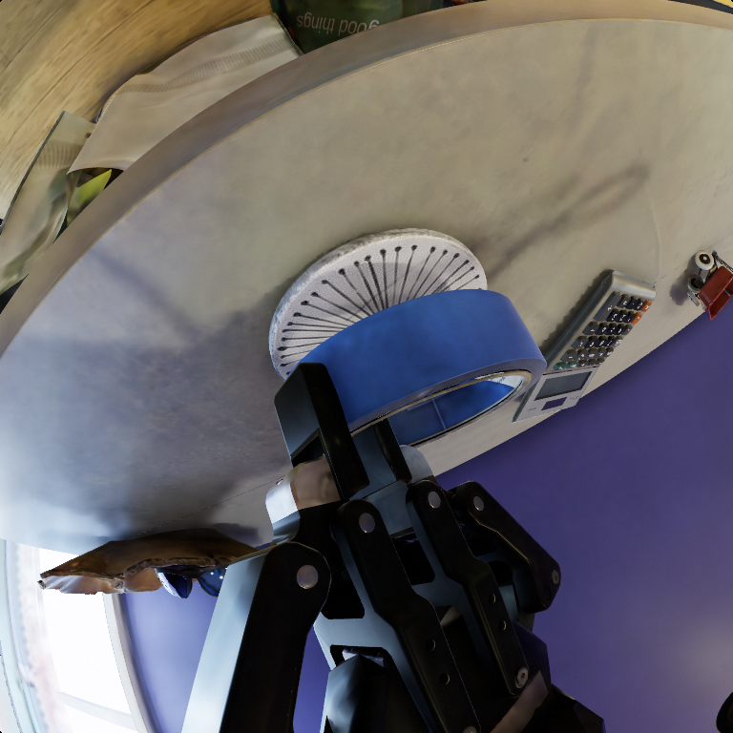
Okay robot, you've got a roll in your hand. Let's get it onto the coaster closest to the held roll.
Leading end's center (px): (406, 364)
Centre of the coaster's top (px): (387, 335)
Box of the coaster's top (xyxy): [270, 236, 487, 401]
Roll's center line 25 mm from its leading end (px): (430, 424)
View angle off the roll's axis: 69.7°
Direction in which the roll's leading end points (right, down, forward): [-0.32, -0.87, 0.38]
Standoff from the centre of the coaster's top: 24.8 mm
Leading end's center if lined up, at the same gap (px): (408, 379)
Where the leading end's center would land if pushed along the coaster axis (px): (383, 319)
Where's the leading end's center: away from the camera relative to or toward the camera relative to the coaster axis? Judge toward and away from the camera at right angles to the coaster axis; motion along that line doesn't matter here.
Toward
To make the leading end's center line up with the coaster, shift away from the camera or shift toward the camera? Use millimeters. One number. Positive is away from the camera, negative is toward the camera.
11.3
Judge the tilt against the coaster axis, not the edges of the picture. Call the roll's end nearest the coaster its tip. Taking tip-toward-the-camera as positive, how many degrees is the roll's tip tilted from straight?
10.3 degrees
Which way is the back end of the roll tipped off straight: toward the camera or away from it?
The back end is tipped away from the camera.
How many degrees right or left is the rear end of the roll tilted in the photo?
3.6° left.
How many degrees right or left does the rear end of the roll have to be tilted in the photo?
3.6° right.
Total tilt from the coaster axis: 10.9°
